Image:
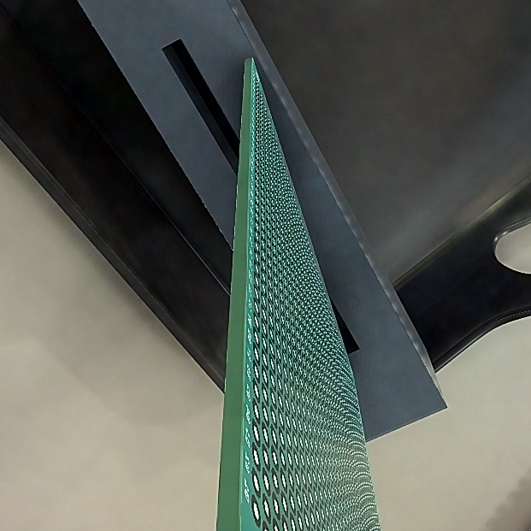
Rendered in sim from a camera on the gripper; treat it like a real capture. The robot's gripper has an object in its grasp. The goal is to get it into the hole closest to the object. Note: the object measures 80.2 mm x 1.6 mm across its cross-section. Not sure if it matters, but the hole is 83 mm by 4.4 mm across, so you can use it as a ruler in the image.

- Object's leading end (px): (304, 231)
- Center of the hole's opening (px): (269, 212)
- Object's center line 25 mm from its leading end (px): (311, 291)
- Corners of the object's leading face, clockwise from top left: (245, 59), (252, 57), (353, 373), (346, 374)
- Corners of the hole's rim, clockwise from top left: (161, 48), (180, 38), (359, 349), (343, 356)
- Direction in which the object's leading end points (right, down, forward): [-0.02, -0.42, 0.91]
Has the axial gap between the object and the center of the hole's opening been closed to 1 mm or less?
Yes
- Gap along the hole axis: 0.0004 m
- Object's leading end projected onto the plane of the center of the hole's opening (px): (304, 230)
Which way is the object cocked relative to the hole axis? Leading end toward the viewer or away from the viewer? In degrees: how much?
Toward, 1°
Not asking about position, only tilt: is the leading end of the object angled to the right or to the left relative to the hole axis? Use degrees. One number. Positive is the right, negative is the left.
1
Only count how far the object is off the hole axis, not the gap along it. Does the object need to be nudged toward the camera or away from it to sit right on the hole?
Toward it
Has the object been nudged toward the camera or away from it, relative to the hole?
Away from it
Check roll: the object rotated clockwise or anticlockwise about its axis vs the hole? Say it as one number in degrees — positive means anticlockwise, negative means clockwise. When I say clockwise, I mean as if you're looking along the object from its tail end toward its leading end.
-11
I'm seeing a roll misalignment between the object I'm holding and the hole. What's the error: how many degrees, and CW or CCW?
11° CW
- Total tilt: 1°
